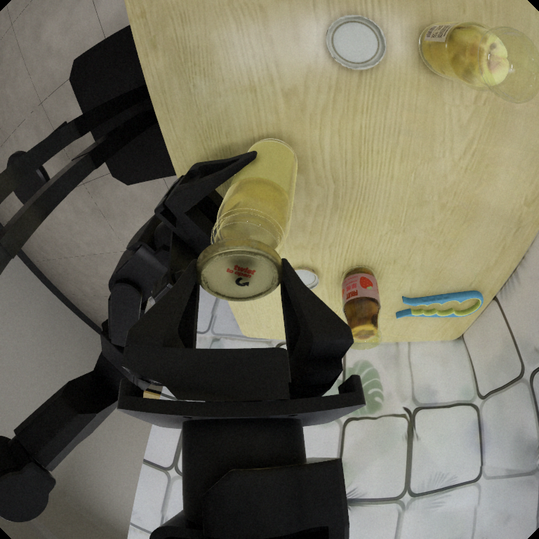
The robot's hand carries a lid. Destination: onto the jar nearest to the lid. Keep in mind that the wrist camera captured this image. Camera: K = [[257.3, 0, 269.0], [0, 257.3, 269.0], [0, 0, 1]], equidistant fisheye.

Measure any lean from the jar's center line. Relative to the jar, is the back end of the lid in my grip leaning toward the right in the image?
Yes

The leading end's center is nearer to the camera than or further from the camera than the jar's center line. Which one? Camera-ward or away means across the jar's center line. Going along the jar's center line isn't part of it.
Further

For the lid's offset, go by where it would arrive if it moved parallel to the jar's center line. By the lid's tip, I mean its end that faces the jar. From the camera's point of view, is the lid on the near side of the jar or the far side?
The far side.
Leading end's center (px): (239, 268)
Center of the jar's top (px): (245, 248)
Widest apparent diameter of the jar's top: 73 px
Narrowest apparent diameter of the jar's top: 51 px
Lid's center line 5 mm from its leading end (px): (239, 274)
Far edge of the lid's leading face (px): (233, 293)
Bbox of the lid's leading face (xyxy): [196, 236, 282, 293]
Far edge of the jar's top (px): (239, 271)
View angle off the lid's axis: 49 degrees
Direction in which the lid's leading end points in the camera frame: [-0.07, -0.76, 0.64]
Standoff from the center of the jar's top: 16 mm
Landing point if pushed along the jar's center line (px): (244, 251)
